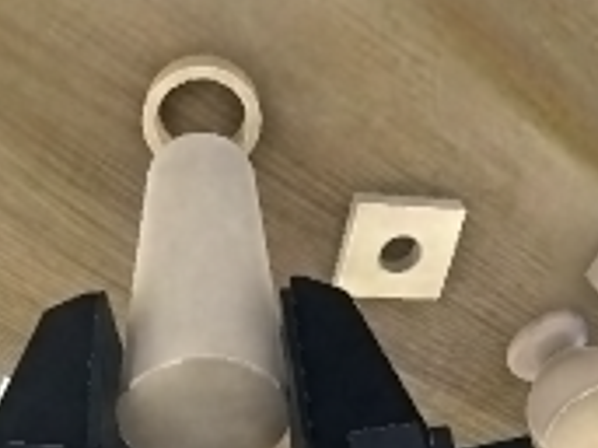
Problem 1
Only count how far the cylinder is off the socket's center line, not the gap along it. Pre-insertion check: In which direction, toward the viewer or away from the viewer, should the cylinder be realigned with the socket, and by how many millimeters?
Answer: Away from the viewer, 4 mm

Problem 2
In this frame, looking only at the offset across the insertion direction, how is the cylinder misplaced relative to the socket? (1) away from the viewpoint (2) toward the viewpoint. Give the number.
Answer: 2
